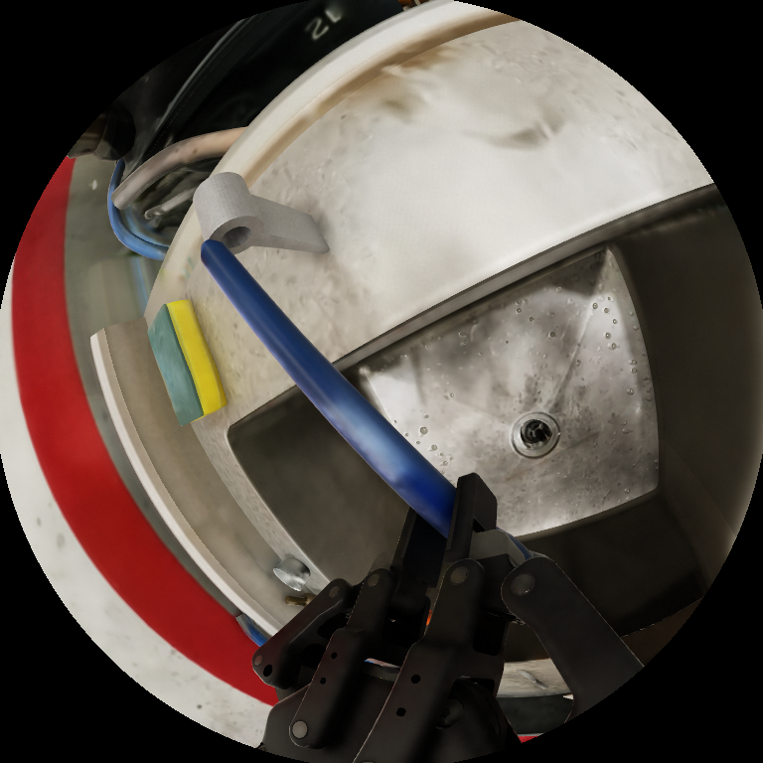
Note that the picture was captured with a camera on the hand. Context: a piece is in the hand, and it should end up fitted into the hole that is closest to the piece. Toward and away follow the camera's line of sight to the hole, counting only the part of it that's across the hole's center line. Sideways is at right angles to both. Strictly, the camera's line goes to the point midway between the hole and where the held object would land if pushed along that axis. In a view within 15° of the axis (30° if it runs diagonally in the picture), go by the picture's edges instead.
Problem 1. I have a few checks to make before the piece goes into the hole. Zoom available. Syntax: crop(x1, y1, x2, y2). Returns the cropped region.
crop(130, 200, 300, 370)
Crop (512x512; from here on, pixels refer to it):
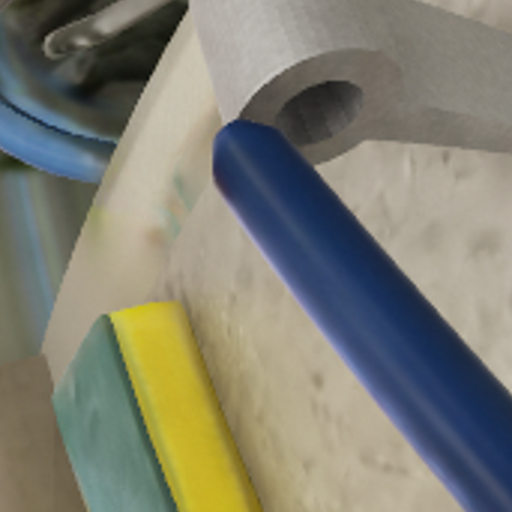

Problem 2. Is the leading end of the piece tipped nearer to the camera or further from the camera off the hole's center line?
Nearer

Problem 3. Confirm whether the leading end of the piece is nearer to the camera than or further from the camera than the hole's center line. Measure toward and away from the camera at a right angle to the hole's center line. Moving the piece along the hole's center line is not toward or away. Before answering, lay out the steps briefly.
Leading end at (230, 136), hole at (319, 114)
Gap along the axis ≈ 2.4 mm
Pushed straight in, it lands at (226, 121)
Its miss has a component of 32.2 px nearer to the camera
Scale that way ≈ 4.71 px/mm
Offset = 32.2 / 4.71 = 6.8 mm
Answer: Nearer

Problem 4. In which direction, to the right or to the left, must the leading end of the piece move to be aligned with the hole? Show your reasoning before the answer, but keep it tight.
Leading end at (230, 136), hole at (319, 114)
Gap along the axis ≈ 2.4 mm
Pushed straight in, it lands at (226, 121)
Its miss has a component of 90.4 px to the left
Scale that way ≈ 8.26 px/mm
Offset = 90.4 / 8.26 = 10.9 mm
Answer: Right

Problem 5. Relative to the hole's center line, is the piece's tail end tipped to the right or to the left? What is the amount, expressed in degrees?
14 degrees right

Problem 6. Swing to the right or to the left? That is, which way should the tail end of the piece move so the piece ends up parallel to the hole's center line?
Left

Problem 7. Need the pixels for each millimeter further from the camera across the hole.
4.5

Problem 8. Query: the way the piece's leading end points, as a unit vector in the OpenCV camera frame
[-0.65, -0.74, -0.19]

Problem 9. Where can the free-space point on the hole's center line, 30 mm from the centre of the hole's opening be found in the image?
(401, 307)

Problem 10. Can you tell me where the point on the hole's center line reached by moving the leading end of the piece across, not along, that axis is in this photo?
(324, 127)

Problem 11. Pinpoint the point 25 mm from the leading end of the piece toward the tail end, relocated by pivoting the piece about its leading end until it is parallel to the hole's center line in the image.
(294, 309)
